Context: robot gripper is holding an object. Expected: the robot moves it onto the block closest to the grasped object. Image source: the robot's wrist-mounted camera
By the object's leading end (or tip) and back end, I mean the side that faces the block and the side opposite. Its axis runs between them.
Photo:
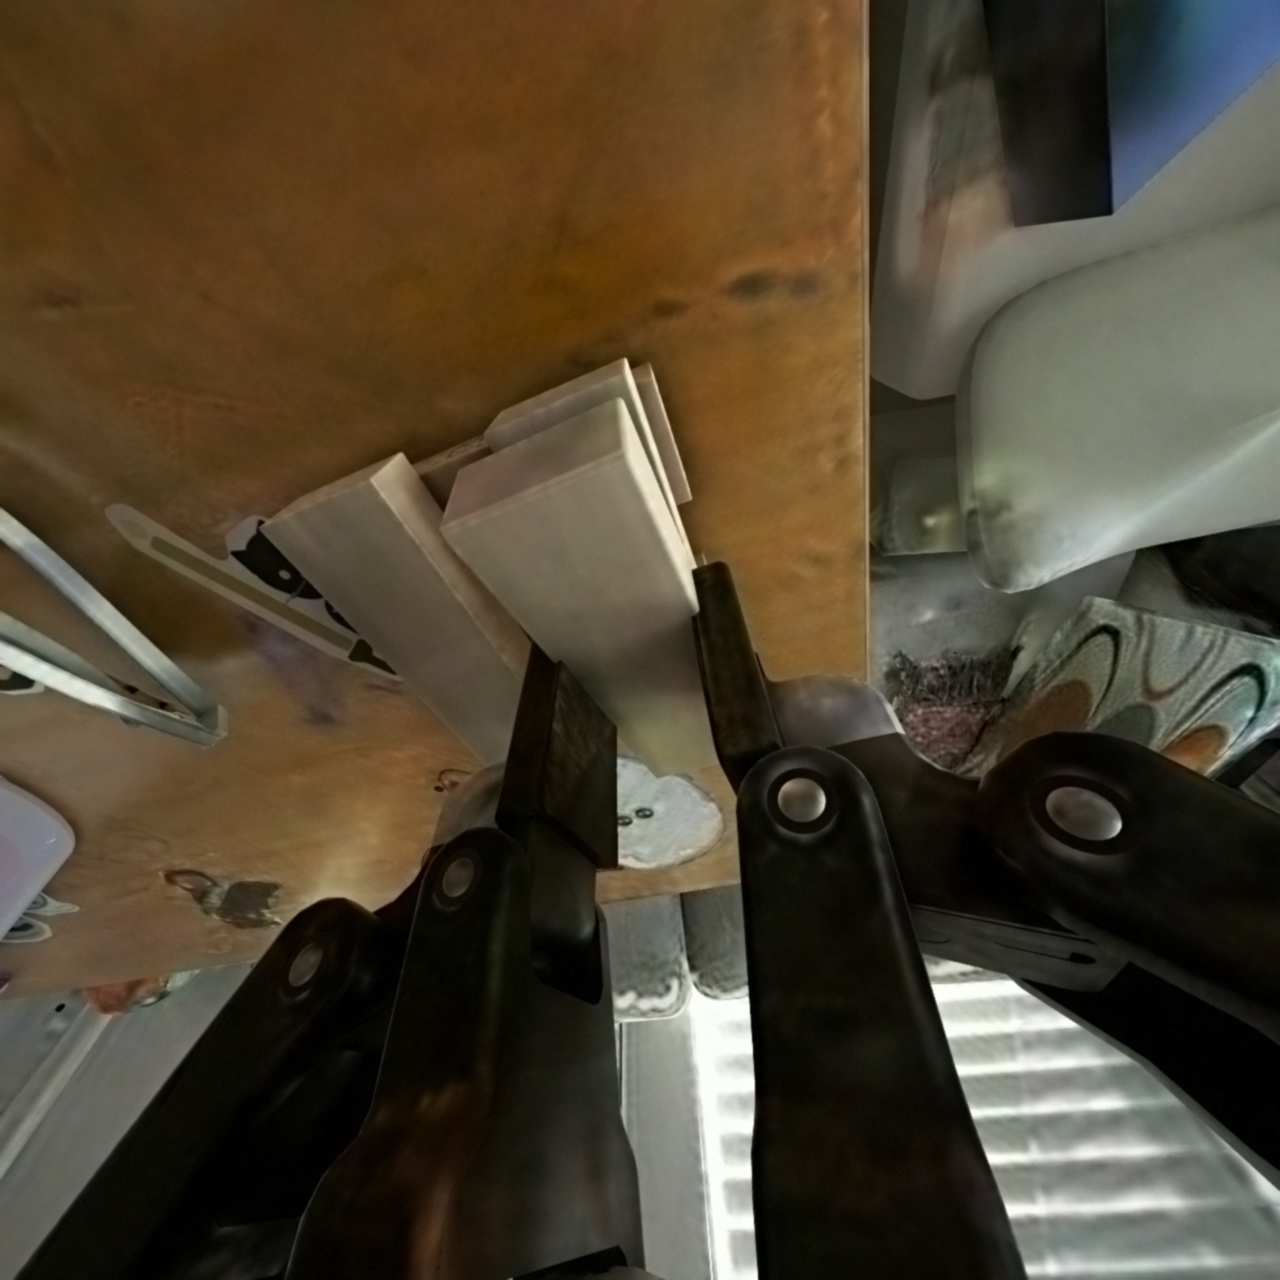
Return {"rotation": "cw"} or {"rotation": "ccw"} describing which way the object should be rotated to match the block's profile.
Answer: {"rotation": "cw"}

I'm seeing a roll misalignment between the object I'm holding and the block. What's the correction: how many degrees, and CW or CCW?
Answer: 2° CW

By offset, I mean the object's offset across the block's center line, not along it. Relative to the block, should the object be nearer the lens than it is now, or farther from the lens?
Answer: Farther

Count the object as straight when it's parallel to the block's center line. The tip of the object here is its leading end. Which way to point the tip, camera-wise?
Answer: Away from the camera.

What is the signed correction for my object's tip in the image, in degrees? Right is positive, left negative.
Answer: 3°
